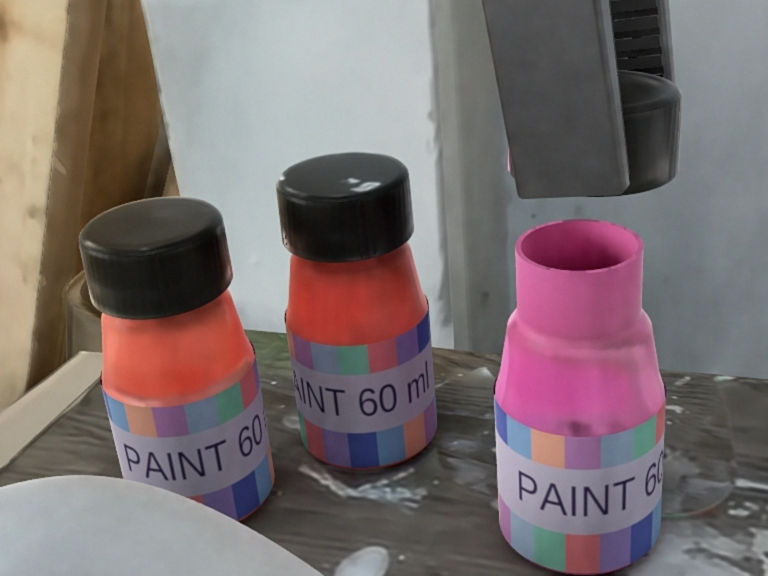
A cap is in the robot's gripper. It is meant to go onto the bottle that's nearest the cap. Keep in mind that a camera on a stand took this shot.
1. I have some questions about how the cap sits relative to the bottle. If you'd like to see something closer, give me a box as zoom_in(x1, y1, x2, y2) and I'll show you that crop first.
zoom_in(400, 90, 690, 380)
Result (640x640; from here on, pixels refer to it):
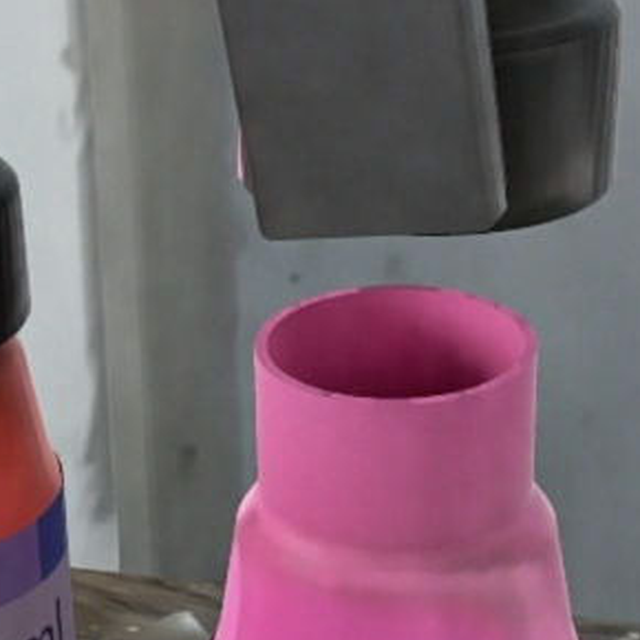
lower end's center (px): (424, 173)
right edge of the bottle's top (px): (538, 341)
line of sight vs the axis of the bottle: 65°
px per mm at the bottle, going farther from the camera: 4.3
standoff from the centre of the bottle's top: 1.85 cm
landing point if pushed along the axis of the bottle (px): (423, 346)

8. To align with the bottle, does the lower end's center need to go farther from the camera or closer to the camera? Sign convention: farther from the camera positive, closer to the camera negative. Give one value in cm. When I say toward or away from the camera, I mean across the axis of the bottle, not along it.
0.12

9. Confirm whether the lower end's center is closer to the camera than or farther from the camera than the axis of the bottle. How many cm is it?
closer, 0.12 cm

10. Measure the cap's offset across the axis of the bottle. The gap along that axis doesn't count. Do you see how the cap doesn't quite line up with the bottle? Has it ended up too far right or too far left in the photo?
It's ended up too far right.

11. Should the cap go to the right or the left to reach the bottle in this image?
The left

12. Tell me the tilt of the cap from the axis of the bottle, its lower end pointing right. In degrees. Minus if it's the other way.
-1

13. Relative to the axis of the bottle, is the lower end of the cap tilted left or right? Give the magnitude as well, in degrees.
left, 1°

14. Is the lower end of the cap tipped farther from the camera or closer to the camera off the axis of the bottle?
closer

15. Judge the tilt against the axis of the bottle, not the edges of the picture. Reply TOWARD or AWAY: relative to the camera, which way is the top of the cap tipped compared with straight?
AWAY
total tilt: 3°
